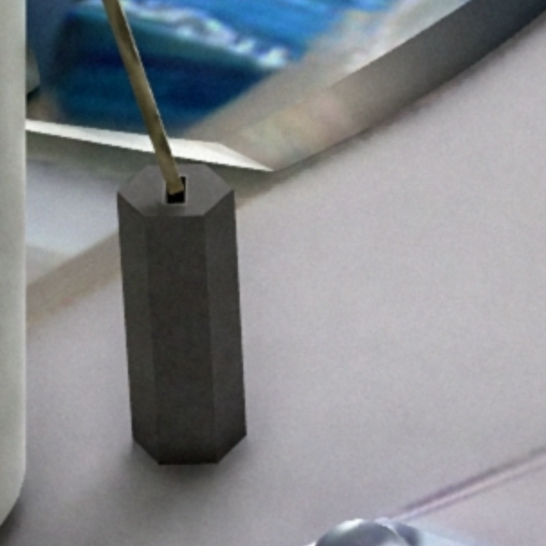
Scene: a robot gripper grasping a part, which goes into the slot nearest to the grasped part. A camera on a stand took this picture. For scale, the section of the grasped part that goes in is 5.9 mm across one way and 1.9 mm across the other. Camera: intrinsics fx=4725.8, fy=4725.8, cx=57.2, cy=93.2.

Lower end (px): x=176, y=190
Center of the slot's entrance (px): x=175, y=190
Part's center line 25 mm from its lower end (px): x=118, y=22
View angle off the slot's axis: 59.3°
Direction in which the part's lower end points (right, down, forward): [0.30, 0.86, 0.42]
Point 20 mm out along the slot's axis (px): x=167, y=54
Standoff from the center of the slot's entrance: 1.7 mm
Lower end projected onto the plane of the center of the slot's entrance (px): x=177, y=201

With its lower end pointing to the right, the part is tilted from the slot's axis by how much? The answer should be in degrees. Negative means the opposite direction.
13.9

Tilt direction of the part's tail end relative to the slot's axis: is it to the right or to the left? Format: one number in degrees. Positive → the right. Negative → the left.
-13.9

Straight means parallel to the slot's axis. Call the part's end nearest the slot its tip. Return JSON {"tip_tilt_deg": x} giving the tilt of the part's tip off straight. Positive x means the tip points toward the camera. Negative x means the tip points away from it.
{"tip_tilt_deg": 3.3}

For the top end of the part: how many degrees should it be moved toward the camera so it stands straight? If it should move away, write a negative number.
+3.3°

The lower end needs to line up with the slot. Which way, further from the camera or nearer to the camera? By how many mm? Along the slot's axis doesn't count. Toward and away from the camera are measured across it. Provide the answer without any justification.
Further, 3.0 mm

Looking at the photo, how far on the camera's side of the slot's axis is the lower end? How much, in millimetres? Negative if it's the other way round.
3.0

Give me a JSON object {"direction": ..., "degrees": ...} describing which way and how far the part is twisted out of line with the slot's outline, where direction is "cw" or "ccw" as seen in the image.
{"direction": "ccw", "degrees": 8.6}

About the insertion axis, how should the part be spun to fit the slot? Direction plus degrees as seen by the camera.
CW 8.6°
